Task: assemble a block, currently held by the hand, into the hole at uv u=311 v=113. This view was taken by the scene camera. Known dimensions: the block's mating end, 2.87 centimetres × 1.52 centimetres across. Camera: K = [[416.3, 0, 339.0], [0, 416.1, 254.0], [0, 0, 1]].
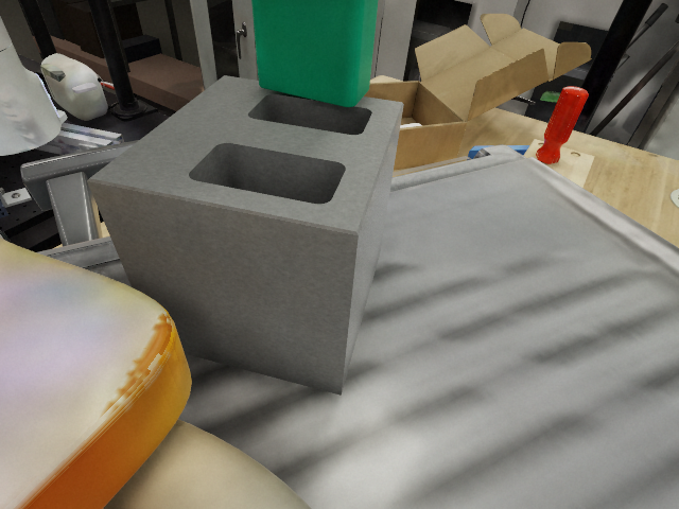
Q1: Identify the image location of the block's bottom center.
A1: [314, 87]

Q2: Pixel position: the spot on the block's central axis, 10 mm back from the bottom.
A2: [314, 49]

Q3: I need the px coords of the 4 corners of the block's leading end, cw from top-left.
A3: [255, 87], [281, 68], [371, 87], [353, 109]

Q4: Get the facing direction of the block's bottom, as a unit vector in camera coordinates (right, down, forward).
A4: [-0.05, 0.71, 0.71]

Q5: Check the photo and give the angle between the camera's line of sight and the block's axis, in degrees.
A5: 67

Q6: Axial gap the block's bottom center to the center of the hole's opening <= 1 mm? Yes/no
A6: Yes

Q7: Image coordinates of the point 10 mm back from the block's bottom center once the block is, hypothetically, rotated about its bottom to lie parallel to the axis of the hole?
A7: [314, 49]

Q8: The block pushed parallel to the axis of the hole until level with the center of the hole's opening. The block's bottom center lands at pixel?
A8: [314, 90]

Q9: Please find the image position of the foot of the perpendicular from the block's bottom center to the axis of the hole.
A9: [311, 109]

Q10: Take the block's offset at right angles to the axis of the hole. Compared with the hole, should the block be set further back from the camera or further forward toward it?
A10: Further forward

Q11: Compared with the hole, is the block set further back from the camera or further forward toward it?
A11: Further back

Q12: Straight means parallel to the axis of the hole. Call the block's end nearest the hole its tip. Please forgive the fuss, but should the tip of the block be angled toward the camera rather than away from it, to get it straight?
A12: Yes

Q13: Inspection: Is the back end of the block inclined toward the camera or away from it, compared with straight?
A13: The back end is inclined 2° toward the camera.

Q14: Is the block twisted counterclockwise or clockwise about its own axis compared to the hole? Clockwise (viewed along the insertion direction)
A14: Clockwise

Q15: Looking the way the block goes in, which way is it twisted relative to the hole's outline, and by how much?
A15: Clockwise, 7°

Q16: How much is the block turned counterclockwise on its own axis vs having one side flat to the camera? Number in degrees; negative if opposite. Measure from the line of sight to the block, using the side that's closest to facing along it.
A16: -24
